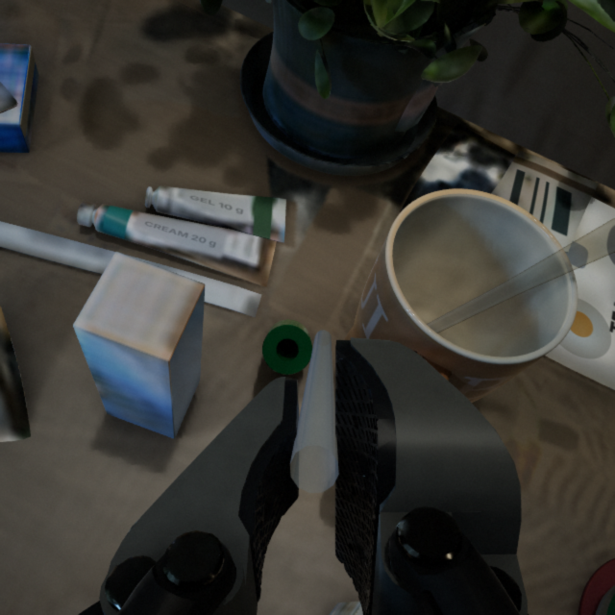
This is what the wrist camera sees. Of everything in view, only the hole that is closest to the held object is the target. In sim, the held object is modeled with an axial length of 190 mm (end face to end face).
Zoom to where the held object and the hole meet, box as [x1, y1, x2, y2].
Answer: [270, 280, 400, 410]
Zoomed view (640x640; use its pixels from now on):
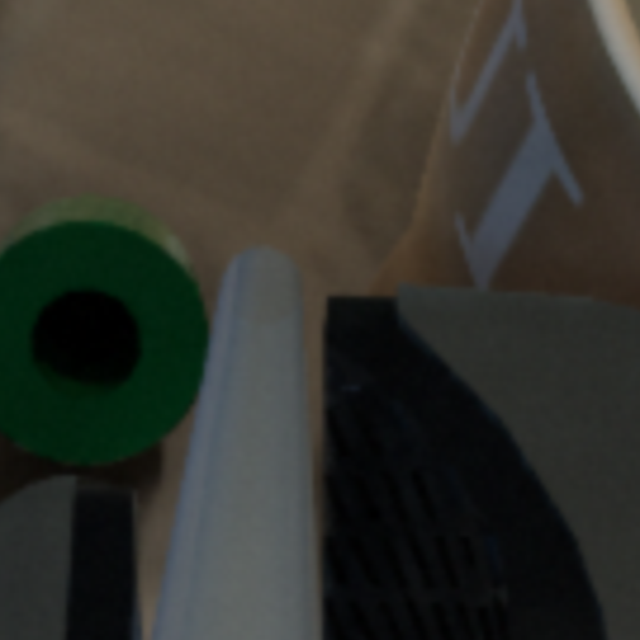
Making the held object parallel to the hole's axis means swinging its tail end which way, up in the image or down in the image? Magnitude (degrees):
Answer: Up, 1°
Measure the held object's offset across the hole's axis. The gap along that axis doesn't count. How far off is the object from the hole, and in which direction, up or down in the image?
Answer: 8.9 mm up
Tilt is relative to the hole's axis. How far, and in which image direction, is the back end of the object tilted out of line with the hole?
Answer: 3° to the left
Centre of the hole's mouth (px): (85,343)
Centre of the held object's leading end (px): (262,286)
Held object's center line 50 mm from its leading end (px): (257,354)
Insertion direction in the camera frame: [-0.02, -0.04, 1.00]
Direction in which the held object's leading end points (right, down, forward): [0.03, -0.06, 1.00]
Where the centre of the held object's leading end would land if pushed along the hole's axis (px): (250,261)
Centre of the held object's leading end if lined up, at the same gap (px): (81,377)
